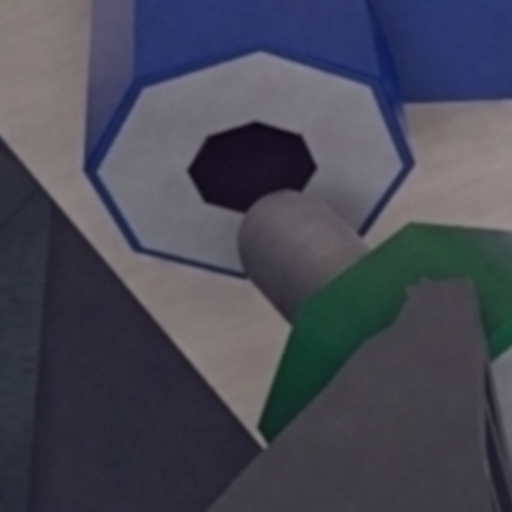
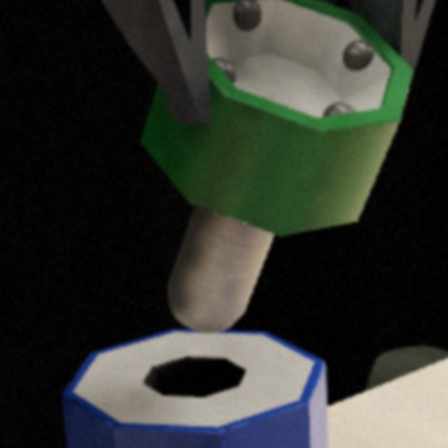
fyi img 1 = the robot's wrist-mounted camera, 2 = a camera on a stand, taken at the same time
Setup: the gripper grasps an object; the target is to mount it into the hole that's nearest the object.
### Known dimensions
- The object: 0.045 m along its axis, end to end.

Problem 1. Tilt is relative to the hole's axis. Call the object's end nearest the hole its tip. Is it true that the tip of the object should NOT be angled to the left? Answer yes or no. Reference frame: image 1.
yes

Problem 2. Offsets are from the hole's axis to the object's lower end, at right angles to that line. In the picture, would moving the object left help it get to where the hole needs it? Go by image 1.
Yes

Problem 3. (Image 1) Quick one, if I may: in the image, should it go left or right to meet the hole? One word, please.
left

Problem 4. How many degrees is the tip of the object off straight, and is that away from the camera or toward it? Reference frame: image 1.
13.4°, away from the camera

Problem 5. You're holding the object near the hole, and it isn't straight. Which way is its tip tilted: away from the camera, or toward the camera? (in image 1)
away

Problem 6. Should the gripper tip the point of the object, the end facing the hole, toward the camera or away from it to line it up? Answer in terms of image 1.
Toward the camera

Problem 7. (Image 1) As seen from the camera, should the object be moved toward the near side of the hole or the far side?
far
